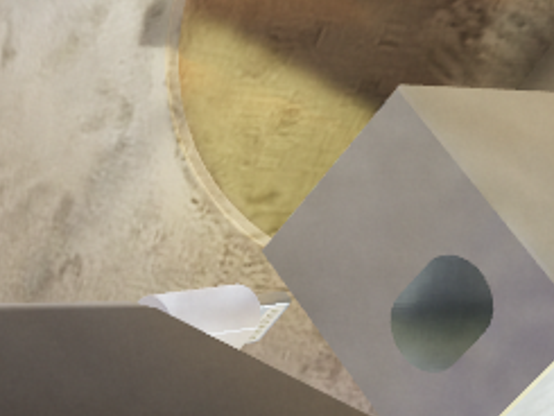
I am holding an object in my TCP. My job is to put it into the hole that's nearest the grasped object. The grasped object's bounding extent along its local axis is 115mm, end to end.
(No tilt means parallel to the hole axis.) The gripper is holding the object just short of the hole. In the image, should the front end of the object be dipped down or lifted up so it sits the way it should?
down
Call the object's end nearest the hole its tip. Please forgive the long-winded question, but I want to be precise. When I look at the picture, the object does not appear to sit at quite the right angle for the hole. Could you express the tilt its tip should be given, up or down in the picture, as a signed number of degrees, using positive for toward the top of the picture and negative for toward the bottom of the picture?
-3.5°
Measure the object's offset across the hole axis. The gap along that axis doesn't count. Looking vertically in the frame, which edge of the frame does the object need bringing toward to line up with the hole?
The bottom edge
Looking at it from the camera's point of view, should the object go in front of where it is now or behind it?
front
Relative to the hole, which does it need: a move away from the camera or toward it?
toward
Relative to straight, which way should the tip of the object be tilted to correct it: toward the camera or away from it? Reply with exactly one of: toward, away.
toward
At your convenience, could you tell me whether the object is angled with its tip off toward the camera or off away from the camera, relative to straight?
Away
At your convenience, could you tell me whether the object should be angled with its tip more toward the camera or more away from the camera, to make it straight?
Toward
